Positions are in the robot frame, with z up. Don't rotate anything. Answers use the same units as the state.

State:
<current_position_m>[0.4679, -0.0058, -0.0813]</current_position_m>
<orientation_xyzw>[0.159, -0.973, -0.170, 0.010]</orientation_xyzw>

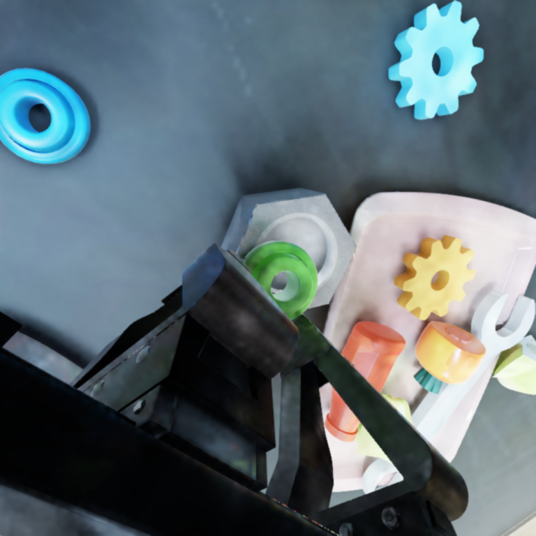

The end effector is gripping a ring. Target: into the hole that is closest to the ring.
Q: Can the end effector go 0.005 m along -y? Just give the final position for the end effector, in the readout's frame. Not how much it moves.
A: [0.4679, -0.0108, -0.0813]
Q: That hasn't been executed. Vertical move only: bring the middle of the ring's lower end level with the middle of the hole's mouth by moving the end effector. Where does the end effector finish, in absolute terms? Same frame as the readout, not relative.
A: [0.4679, -0.0058, -0.0899]
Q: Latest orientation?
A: [0.159, -0.973, -0.170, 0.010]
